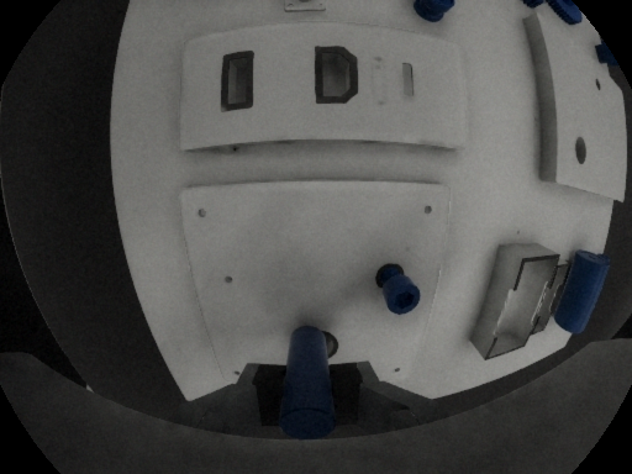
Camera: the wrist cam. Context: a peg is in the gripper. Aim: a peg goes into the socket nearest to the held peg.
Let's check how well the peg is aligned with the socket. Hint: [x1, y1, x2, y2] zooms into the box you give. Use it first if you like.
[170, 240, 390, 460]
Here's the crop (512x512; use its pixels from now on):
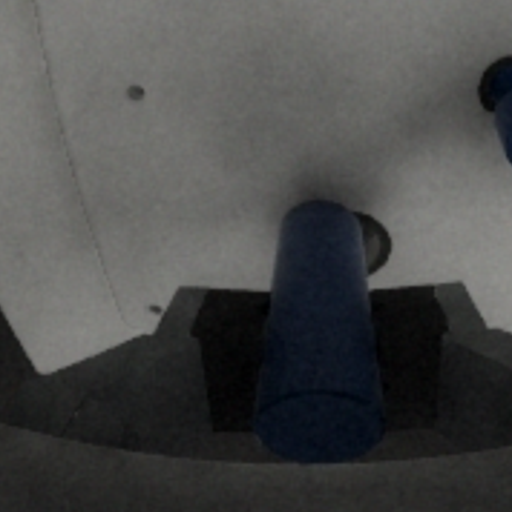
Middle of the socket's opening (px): (339, 249)
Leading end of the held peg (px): (319, 233)
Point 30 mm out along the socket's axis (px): (342, 363)
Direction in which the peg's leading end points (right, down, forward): [-0.03, -0.12, 0.99]
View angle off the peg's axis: 31.5 degrees
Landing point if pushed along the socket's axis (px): (320, 220)

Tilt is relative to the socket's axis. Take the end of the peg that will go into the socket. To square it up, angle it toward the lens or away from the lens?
Toward the lens

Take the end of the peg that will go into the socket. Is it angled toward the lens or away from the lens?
Away from the lens

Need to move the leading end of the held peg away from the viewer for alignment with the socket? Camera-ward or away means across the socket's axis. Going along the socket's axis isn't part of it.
Yes

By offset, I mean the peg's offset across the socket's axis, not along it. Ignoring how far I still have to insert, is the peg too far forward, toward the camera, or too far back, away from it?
It's too far forward.

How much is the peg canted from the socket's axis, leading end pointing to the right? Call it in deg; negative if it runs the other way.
-0.9
